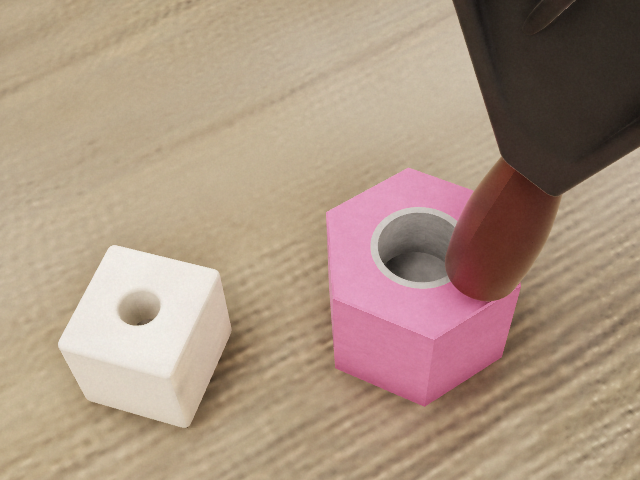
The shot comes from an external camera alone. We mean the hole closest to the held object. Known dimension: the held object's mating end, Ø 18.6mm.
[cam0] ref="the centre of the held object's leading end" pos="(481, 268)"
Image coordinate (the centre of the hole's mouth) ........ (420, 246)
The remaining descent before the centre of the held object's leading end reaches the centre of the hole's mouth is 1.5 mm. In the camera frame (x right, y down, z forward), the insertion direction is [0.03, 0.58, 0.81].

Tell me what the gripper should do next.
Tilt the held object's upper end 9° left and 3° away from the camera, pivoting on its bottom. Shift the held object 14.4 mm left and 4.8 mm away from the camera. Then guide it straight in.

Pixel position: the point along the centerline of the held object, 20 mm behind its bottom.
(506, 222)

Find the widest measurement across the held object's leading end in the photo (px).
78

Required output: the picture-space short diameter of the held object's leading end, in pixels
64

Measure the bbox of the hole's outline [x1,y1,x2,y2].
[378, 212, 463, 282]

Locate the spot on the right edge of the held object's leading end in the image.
(518, 277)

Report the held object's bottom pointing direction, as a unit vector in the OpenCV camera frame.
[-0.11, 0.51, 0.85]

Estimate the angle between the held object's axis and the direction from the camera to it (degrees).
33

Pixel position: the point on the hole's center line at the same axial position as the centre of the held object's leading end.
(420, 242)

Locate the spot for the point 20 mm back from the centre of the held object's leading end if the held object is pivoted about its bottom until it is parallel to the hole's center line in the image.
(491, 215)

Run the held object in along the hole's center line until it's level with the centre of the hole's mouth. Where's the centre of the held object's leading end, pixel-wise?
(480, 272)
